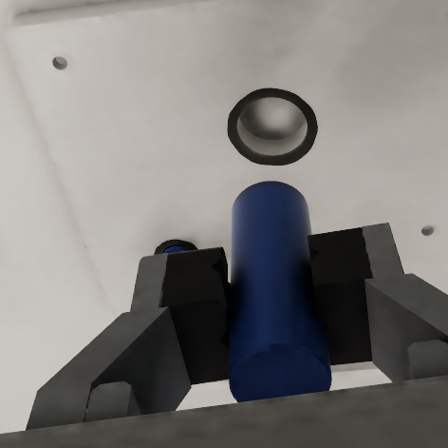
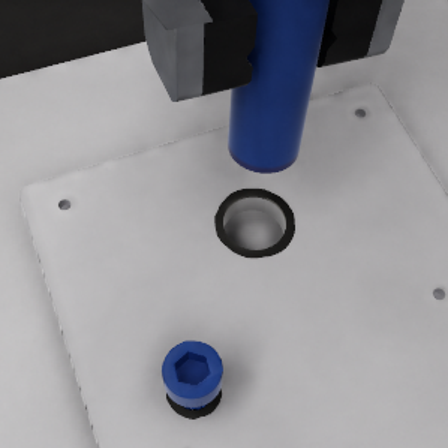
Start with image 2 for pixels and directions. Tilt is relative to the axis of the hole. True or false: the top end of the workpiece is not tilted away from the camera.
False
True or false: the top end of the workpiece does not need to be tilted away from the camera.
True
